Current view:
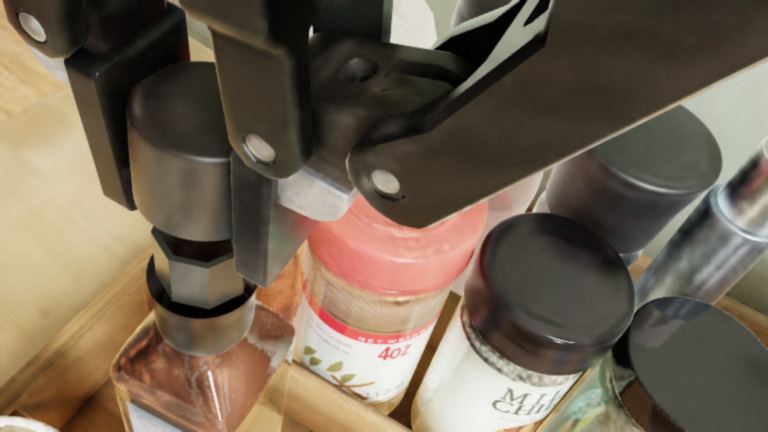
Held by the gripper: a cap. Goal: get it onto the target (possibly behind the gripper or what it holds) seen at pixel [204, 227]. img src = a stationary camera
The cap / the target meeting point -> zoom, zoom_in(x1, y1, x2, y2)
zoom_in(40, 0, 370, 330)
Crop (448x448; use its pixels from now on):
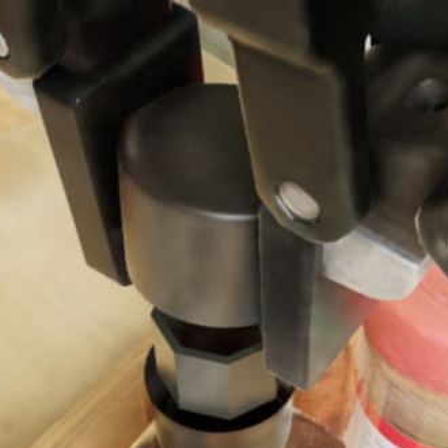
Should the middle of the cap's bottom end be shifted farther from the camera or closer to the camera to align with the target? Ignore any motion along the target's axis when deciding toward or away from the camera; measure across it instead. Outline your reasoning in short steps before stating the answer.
Lower end at (224, 257), target at (222, 309)
Gap along the axis ≈ 18.9 mm
Pushed straight on, it lands at (227, 338)
Its miss has a component of 29.4 px closer to the camera
Scale that way ≈ 5.05 px/mm
Offset = 29.4 / 5.05 = 5.8 mm
Answer: Farther
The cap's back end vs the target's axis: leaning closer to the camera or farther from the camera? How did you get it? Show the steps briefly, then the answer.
Lower end at (224, 257)
20 mm back along its center line: (231, 143)
If it were straight, that would be at (221, 150)
The difference has a component of 6.9 px farther from the camera
At about 5.46 px/mm, that's 6.9 / 5.46 = 1.3 mm
Its back end leans asin(1.3 / 20) = 4° that way, so its lower end points closer to the camera
Answer: Farther
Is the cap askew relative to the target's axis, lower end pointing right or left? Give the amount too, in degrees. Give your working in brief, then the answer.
Lower end at (224, 257)
20 mm back along its center line: (231, 143)
If it were straight, that would be at (221, 150)
The difference has a component of 10.4 px right
At about 8.35 px/mm, that's 10.4 / 8.35 = 1.2 mm
Its back end leans asin(1.2 / 20) = 3° that way, so its lower end points left
Answer: 3° left
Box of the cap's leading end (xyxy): [125, 195, 318, 328]
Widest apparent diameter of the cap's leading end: 193 px
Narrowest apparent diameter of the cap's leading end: 132 px
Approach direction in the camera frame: [-0.18, 0.63, 0.75]
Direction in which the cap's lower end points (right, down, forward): [-0.23, 0.68, 0.70]
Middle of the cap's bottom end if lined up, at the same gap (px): (219, 227)
